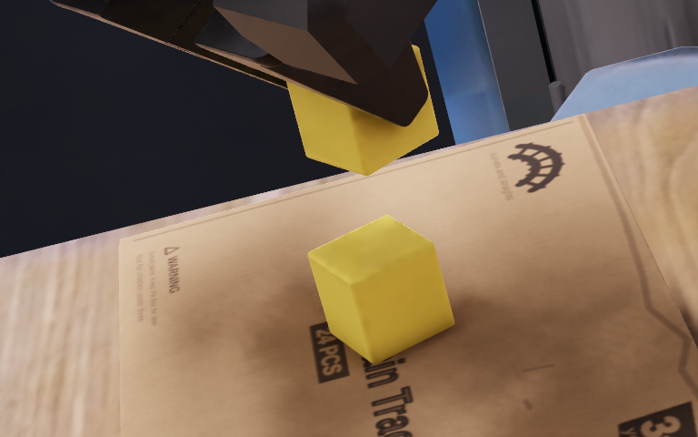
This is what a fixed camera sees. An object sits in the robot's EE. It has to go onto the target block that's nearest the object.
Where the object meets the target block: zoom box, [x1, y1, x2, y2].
[310, 10, 620, 320]
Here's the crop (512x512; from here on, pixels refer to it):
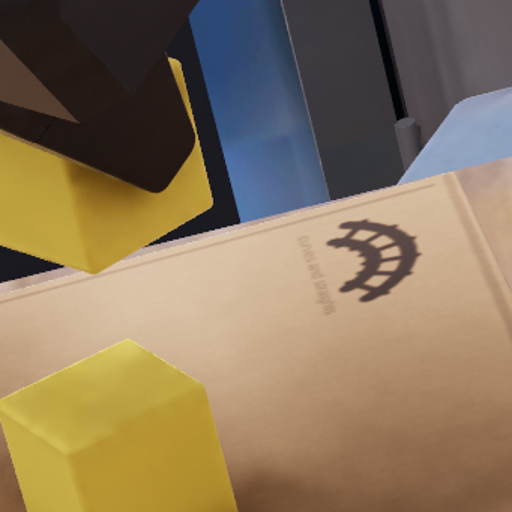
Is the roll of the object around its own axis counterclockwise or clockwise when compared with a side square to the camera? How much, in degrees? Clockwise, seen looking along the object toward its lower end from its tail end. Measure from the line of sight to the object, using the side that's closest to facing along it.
34° counterclockwise
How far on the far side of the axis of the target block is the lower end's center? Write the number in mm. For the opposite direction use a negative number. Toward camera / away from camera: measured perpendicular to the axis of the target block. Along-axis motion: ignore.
5.7
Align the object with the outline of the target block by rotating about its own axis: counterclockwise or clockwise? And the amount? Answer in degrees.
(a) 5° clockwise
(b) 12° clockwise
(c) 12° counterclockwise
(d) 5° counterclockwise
b
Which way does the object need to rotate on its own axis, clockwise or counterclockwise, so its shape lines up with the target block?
clockwise
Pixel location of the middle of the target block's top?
(98, 391)
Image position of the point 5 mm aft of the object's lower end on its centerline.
(96, 197)
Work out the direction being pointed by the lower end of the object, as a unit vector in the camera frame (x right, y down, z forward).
[0.23, 0.87, 0.44]
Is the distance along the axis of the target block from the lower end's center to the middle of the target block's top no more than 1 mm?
no
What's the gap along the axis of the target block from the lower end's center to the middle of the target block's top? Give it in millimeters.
24.5 mm
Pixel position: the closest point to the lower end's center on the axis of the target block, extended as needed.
(59, 254)
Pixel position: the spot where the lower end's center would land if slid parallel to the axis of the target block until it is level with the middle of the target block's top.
(141, 363)
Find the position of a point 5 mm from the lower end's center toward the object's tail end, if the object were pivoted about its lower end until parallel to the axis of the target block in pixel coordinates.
(96, 197)
